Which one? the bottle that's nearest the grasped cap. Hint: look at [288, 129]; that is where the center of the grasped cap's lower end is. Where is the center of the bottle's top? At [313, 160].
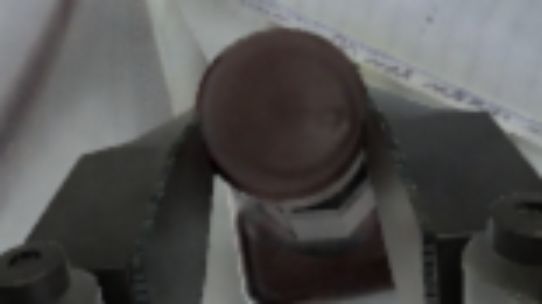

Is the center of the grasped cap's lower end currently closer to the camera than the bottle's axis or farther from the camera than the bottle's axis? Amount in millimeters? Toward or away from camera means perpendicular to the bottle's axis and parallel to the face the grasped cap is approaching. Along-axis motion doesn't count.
Farther, 5.3 mm
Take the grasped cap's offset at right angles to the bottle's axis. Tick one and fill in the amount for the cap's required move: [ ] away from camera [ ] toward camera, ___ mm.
Toward camera, 5.3 mm
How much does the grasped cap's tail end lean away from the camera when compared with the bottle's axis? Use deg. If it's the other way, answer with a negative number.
-15
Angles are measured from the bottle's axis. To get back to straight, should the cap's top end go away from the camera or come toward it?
Away
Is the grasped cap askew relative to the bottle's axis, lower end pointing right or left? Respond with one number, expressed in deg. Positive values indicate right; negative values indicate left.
0
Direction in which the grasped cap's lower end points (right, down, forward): [0.13, 0.25, 0.96]
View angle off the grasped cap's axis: 12°
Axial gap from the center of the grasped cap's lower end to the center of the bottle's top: 3.9 mm
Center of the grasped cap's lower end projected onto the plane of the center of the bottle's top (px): [291, 138]
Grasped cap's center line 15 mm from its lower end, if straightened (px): [274, 87]
